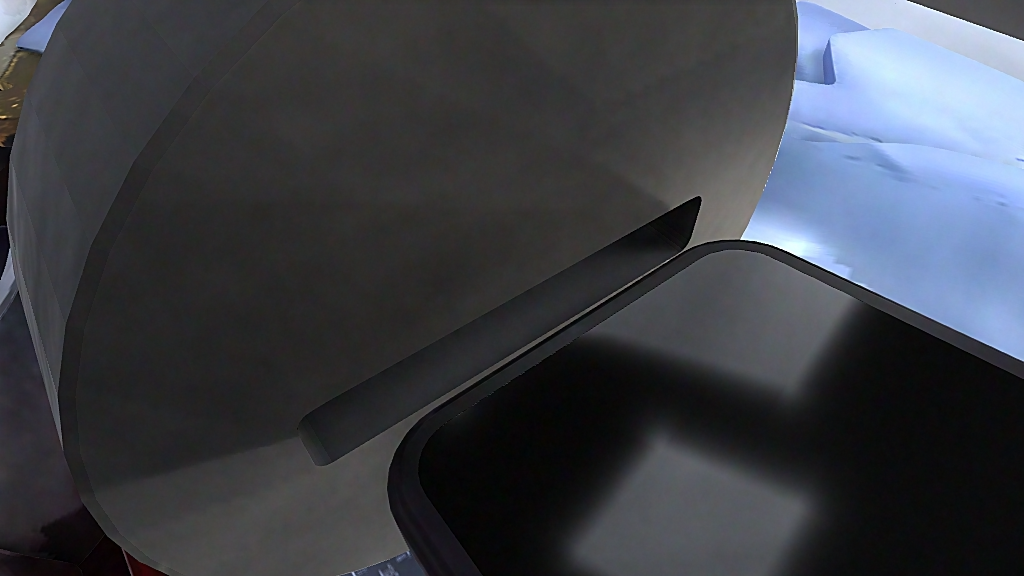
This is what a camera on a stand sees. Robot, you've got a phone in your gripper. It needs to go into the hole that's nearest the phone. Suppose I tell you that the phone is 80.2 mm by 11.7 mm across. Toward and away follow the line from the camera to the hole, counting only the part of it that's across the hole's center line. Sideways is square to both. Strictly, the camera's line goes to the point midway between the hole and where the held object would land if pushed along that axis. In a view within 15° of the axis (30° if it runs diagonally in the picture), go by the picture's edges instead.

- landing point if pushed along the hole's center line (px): (548, 320)
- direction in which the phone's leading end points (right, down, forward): [-0.58, -0.45, 0.68]
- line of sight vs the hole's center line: 60.4 degrees
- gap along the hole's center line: 6.0 mm
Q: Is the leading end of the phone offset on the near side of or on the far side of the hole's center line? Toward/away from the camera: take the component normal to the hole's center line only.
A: far side
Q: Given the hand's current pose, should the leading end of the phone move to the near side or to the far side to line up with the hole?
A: near side
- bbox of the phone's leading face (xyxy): [395, 234, 702, 468]
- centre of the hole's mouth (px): (533, 315)
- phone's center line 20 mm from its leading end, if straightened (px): (654, 422)
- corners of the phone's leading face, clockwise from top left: (395, 425), (702, 234), (698, 279), (414, 468)
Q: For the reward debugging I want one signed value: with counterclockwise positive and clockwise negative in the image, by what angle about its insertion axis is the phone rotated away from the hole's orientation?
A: 2.3°
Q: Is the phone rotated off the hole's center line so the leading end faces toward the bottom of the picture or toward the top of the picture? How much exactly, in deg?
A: down, 4.5 degrees
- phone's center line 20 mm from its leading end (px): (655, 409)
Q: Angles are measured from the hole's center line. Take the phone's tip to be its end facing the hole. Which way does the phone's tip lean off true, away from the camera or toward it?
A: Away
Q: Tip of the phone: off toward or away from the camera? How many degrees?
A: Away, 9.9°
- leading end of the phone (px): (570, 341)
